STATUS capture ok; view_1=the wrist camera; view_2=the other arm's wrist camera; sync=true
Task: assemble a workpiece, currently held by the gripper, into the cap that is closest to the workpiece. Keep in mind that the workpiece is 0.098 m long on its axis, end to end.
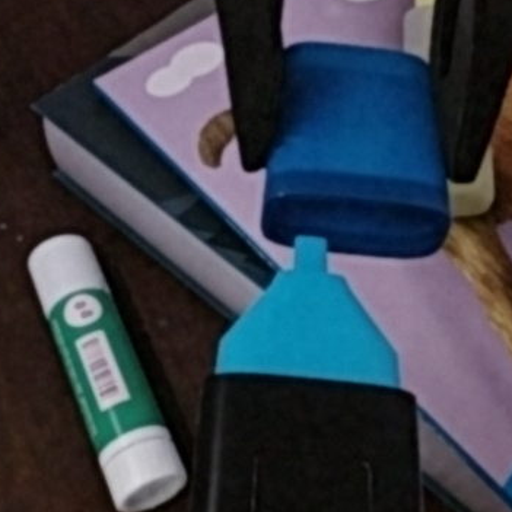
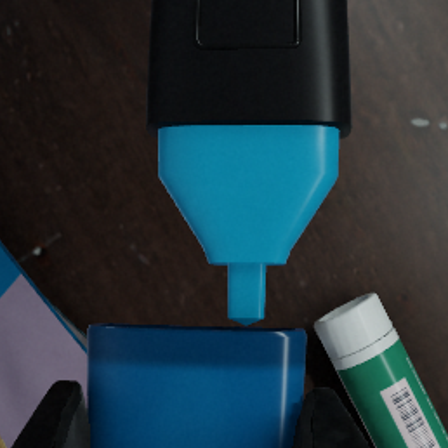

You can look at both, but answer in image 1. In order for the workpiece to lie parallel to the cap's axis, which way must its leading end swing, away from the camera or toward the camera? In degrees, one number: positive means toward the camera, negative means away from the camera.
-0.6

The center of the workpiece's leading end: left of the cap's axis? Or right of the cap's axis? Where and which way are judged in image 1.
Left

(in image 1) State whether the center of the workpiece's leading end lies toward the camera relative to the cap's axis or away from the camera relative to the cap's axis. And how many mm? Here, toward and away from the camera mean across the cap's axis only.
Away, 2 mm

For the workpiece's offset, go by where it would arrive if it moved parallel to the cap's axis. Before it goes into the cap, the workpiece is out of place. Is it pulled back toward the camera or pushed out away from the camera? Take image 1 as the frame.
Pushed out
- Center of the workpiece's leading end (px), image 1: (310, 236)
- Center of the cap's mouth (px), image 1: (355, 227)
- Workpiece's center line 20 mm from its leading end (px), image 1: (307, 362)
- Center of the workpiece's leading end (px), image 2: (246, 325)
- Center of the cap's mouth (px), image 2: (197, 328)
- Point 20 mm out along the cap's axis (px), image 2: (201, 171)
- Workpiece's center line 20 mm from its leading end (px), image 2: (248, 172)
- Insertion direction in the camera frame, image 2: [-0.03, 0.96, -0.27]
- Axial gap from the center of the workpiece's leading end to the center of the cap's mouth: 0 mm
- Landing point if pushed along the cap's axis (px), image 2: (245, 328)
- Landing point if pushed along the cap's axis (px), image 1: (310, 234)
